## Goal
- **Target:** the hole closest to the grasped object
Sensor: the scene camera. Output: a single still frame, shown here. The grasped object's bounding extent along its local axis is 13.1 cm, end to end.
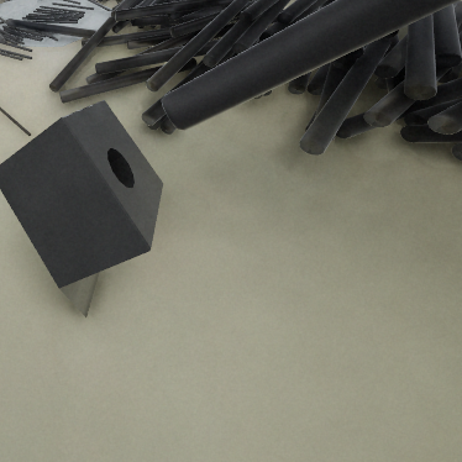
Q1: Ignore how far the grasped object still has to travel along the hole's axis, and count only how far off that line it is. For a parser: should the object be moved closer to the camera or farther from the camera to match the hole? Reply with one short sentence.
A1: It should be moved farther from the camera.
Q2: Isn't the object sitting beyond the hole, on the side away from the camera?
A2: No
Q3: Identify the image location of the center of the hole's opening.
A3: (121, 167)
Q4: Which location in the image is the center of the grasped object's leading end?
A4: (169, 115)
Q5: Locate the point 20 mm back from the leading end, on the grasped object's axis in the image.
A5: (242, 77)
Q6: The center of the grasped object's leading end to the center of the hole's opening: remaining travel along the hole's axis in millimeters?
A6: 22 mm
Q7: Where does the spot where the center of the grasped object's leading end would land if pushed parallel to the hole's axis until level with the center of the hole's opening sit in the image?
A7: (109, 153)
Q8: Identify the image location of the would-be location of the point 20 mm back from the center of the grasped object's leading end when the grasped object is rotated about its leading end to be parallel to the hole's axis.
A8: (237, 72)
